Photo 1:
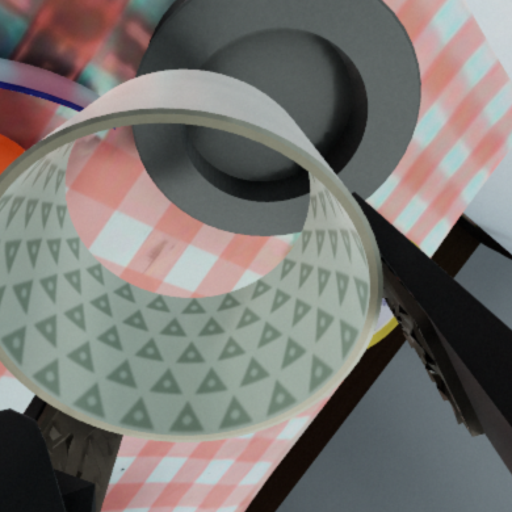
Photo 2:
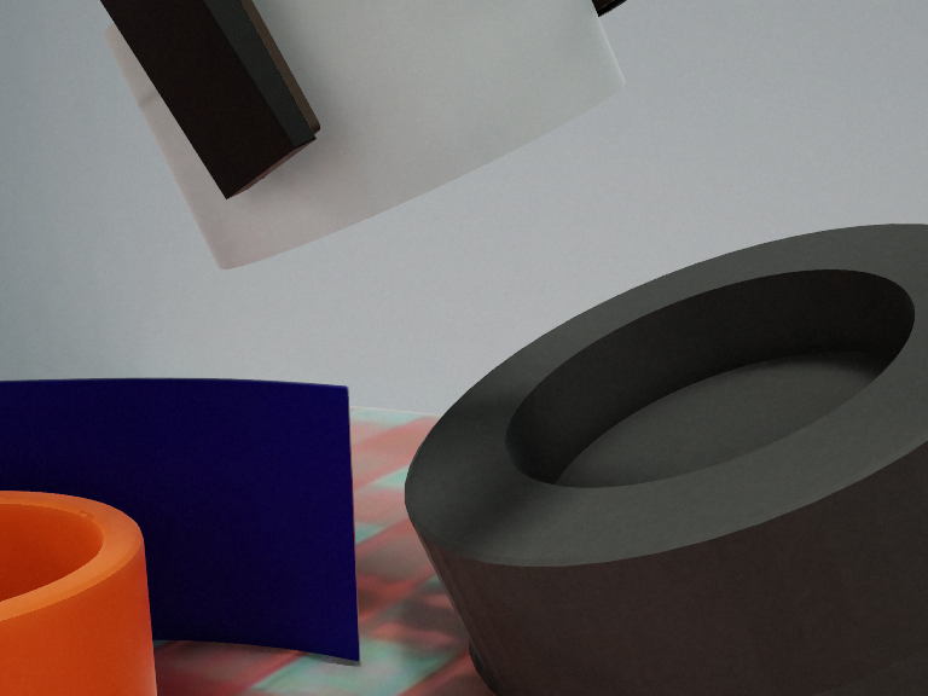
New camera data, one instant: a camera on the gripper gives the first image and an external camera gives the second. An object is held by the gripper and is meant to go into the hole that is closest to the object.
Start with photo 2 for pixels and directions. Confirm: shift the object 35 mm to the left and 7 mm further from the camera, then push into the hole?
No. That move goes the wrong way. Tilt the object's rear end 6° nearer to the camera, pivoting on its leading end. Move the object 35 mm to the right and 7 mm further from the camera. Then push it straight in.
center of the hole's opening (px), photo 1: [272, 125]
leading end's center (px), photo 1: [186, 201]
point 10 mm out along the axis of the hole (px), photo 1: [276, 134]
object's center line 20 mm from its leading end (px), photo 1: [181, 238]
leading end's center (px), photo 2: [420, 172]
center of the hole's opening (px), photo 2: [700, 369]
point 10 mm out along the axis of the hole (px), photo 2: [683, 325]
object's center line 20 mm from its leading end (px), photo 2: [373, 70]
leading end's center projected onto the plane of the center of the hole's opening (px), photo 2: [542, 447]
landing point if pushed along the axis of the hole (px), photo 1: [195, 127]

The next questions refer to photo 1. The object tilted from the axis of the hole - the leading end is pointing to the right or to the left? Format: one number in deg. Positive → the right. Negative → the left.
-1

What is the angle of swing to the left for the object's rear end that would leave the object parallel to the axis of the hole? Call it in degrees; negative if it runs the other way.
1
